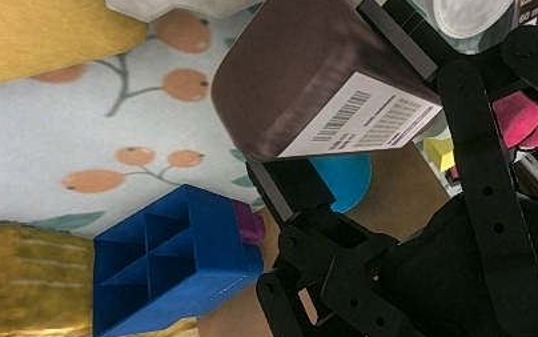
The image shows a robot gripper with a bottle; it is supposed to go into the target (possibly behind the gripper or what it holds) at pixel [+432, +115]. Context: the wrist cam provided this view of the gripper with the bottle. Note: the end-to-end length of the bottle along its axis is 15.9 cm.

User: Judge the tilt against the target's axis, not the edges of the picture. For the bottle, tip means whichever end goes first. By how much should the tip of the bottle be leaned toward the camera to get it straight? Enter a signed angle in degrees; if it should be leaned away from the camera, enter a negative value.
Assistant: 19°
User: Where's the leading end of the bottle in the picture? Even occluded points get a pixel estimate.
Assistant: x=424, y=111
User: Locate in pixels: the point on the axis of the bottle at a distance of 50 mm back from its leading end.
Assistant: x=401, y=104
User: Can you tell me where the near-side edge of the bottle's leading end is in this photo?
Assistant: x=441, y=117
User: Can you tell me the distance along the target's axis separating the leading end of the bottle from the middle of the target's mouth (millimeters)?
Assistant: 9 mm
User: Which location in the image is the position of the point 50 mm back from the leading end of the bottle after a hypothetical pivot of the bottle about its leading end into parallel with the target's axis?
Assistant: x=382, y=98
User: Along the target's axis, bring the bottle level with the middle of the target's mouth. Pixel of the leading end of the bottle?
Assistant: x=429, y=113
